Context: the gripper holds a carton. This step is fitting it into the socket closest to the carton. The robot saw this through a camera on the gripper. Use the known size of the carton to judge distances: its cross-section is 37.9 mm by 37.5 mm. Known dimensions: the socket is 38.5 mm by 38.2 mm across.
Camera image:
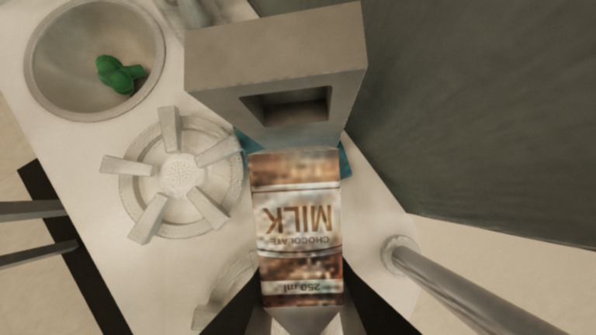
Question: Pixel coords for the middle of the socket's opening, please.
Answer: (291, 111)
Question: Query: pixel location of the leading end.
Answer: (294, 148)
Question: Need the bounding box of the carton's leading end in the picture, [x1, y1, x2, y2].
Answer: [245, 144, 340, 154]
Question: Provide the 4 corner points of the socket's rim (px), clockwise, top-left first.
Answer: (237, 97), (332, 85), (328, 120), (264, 127)
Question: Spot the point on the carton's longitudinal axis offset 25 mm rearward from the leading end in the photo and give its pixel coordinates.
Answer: (297, 197)
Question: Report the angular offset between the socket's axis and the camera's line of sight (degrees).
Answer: 66
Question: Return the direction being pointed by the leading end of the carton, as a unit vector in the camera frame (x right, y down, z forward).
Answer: [-0.07, -0.99, -0.16]
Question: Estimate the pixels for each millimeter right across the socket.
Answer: 2.0
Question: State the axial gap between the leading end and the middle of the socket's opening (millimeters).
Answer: 19
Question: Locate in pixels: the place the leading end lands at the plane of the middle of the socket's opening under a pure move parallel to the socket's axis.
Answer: (292, 113)
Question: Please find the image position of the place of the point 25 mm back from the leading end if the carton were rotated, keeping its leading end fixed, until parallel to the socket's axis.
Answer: (297, 199)
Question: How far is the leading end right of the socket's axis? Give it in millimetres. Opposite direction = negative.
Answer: +1
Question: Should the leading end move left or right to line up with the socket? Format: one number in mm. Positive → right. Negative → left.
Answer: -1
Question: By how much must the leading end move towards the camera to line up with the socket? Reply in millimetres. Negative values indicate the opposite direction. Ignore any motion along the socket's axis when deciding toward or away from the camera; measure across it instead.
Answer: +3
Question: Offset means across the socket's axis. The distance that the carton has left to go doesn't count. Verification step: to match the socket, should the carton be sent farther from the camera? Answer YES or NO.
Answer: NO
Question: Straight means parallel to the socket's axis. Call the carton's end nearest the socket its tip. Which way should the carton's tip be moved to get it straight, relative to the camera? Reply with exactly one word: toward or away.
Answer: away
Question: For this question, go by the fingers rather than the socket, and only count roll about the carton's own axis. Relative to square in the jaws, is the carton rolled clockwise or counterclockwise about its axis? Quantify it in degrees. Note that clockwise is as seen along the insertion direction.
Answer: 1° counterclockwise
